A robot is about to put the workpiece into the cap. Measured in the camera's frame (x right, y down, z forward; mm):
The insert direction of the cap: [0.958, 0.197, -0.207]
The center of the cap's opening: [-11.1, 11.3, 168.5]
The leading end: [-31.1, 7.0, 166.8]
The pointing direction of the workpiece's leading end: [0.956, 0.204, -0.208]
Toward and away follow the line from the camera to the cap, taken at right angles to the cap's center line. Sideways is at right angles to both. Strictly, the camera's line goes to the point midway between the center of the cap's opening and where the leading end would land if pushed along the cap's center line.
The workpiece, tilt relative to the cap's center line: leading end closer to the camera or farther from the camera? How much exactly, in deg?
0°
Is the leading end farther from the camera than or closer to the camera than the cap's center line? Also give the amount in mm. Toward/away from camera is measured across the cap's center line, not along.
Closer, 5.8 mm
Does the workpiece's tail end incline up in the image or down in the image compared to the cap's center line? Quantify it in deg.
0°
